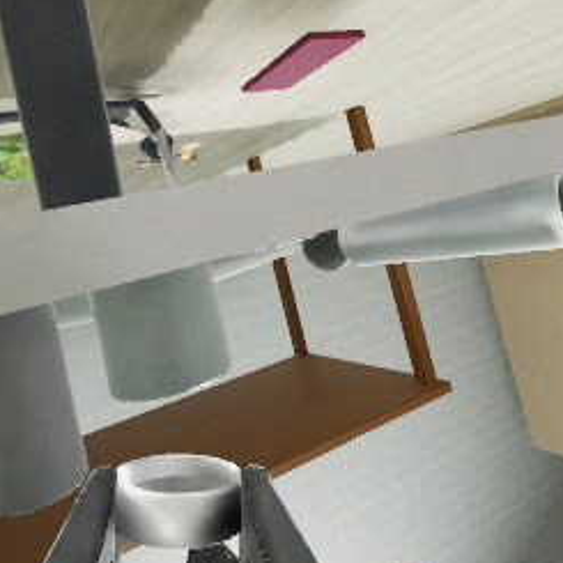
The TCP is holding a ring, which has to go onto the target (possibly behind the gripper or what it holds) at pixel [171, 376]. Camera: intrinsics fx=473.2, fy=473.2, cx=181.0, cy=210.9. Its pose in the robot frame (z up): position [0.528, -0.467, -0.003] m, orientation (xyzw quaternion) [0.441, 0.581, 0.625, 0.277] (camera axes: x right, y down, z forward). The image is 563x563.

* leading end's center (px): [178, 472]
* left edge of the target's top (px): [109, 393]
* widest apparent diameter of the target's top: 128 px
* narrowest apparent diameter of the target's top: 34 px
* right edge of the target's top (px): [232, 360]
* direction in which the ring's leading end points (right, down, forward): [0.00, -0.98, 0.22]
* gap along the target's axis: 17.4 mm
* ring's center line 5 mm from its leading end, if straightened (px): [184, 498]
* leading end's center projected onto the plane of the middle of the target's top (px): [158, 384]
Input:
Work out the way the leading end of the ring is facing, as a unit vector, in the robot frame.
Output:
[0.03, 0.27, -0.96]
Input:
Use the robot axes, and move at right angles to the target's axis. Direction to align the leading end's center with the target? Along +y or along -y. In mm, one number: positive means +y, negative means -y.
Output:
4.0
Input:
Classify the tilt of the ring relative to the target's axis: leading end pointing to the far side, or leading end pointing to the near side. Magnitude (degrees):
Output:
far side, 7.5 degrees
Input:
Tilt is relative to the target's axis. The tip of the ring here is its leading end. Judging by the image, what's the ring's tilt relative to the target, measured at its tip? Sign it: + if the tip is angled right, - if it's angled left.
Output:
13.9°
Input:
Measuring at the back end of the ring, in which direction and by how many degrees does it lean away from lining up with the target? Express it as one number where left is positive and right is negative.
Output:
+13.9°
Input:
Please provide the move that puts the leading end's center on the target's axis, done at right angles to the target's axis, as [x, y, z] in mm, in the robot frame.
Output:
[1.9, 4.0, 0.0]
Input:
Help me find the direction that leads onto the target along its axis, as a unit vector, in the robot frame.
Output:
[0.00, 0.00, -1.00]
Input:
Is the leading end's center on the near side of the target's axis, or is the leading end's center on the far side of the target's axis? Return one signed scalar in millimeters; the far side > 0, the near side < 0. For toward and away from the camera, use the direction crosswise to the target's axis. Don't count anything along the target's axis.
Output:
-3.3
